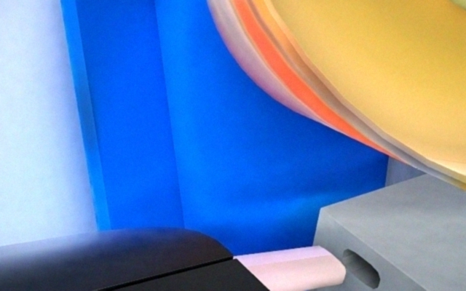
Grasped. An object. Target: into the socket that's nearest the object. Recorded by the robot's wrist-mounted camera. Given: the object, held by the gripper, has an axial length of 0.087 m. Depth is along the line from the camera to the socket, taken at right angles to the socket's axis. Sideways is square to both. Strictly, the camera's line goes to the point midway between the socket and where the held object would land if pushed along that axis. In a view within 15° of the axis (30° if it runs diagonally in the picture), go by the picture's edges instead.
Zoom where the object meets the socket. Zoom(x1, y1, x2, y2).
zoom(230, 71, 450, 291)
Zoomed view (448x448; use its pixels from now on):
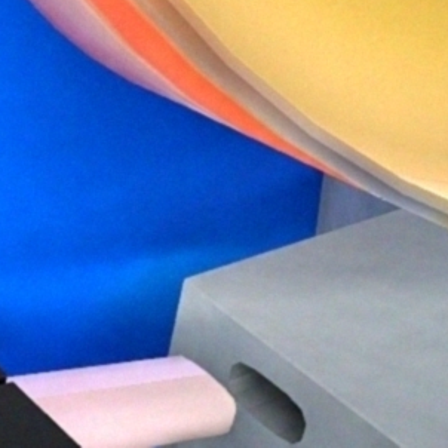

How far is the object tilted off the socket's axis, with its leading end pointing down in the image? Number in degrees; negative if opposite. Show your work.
Leading end at (211, 392)
20 mm back along its center line: (77, 413)
If it were straight, that would be at (81, 445)
The difference has a component of 31.4 px up in the image
At about 9.26 px/mm, that's 31.4 / 9.26 = 3.4 mm
Its back end leans asin(3.4 / 20) = 10° that way, so its leading end points down in the image
=> 10

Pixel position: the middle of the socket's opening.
(265, 402)

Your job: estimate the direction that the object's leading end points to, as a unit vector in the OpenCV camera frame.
[0.85, 0.01, 0.52]

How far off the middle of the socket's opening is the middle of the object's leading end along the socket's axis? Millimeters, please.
7.8 mm

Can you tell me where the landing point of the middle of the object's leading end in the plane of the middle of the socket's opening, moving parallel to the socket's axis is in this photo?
(256, 374)
